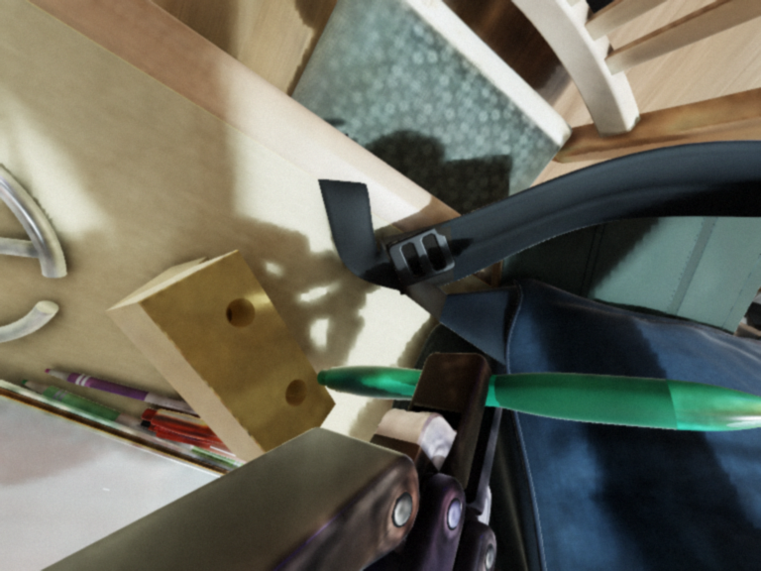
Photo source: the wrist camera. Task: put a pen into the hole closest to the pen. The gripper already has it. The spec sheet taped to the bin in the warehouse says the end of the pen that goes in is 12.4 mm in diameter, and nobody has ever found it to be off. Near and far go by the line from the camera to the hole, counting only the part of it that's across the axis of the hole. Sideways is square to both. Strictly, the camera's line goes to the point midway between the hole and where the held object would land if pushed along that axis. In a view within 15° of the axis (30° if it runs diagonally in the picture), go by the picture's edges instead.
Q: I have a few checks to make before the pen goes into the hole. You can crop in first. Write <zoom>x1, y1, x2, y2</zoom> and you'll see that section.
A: <zoom>260, 300, 400, 440</zoom>
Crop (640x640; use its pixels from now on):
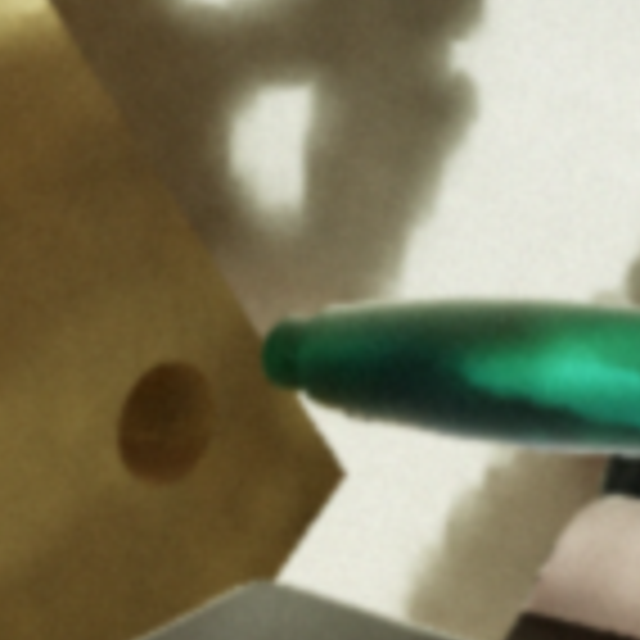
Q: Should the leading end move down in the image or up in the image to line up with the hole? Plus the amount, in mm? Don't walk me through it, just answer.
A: 8.6 mm down
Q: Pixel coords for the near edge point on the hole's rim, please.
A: (119, 418)
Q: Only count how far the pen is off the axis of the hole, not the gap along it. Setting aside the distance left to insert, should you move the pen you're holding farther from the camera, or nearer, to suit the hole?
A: Nearer
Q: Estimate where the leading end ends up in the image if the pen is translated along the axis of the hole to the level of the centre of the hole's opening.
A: (200, 345)
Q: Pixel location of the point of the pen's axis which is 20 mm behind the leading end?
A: (412, 362)
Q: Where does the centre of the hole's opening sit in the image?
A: (168, 422)
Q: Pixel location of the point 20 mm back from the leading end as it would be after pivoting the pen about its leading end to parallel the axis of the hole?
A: (419, 364)
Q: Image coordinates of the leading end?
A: (284, 352)
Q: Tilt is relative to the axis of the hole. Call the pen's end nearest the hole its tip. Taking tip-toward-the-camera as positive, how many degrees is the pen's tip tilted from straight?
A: -3 degrees
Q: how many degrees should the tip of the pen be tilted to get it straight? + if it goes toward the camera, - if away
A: +3°
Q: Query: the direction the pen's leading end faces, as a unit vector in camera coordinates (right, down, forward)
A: [-0.77, 0.15, 0.62]
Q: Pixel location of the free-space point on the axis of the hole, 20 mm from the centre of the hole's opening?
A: (290, 440)
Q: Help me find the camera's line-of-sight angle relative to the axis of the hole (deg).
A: 39
